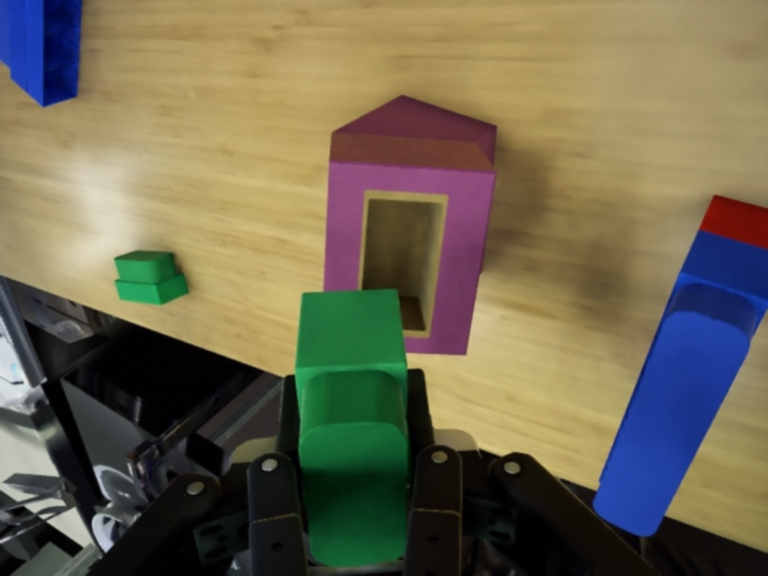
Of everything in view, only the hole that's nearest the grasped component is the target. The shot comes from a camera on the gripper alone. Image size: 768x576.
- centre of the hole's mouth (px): (399,268)
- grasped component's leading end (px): (353,364)
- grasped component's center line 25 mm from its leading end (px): (354,415)
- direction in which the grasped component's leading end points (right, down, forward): [-0.06, -0.55, 0.83]
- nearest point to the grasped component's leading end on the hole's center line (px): (413,353)
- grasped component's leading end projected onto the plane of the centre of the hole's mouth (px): (351,277)

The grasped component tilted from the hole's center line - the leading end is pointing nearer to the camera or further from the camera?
nearer

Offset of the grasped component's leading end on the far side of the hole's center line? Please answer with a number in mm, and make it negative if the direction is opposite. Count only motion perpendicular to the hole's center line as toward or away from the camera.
2

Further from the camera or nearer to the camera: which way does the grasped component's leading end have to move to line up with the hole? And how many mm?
2 mm nearer

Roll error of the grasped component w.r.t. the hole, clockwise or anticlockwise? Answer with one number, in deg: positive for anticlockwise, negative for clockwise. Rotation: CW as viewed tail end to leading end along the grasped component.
6

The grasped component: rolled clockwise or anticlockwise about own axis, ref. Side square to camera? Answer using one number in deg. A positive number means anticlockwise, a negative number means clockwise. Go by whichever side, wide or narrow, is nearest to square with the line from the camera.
1
